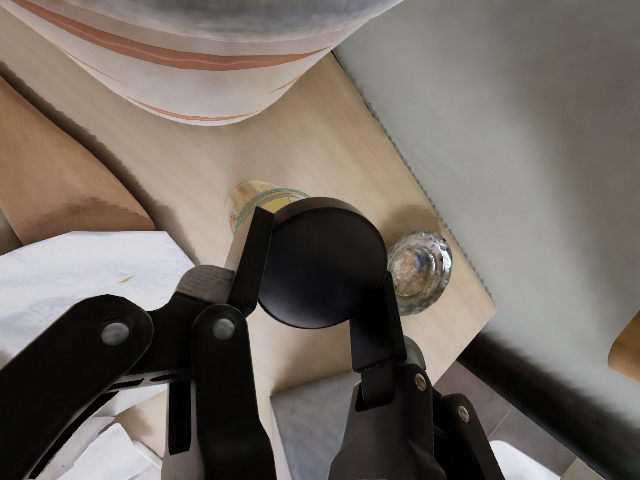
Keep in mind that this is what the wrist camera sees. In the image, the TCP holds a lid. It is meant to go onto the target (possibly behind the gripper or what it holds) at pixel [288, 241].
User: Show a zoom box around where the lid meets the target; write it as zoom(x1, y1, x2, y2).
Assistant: zoom(150, 140, 410, 400)
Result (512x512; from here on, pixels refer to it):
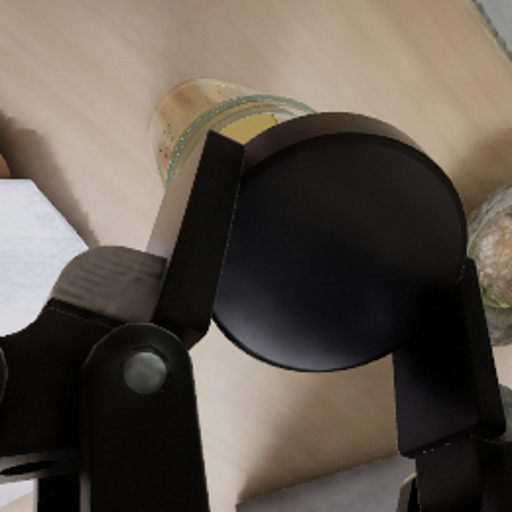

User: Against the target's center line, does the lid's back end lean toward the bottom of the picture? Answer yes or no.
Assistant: Yes

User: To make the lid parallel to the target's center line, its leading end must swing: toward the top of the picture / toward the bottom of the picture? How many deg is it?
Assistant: 8.6 deg down

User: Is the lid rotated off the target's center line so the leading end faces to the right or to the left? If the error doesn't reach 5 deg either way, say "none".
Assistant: Right

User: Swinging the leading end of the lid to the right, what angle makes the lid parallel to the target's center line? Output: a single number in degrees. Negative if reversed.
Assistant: -8.8
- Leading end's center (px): (327, 234)
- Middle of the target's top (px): (273, 200)
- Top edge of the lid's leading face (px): (330, 111)
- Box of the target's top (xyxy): [176, 104, 360, 287]
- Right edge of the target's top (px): (361, 190)
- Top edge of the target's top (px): (270, 103)
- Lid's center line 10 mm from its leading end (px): (338, 259)
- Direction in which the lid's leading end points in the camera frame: [-0.22, -0.41, 0.89]
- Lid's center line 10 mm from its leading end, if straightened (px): (346, 251)
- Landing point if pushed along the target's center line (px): (289, 201)
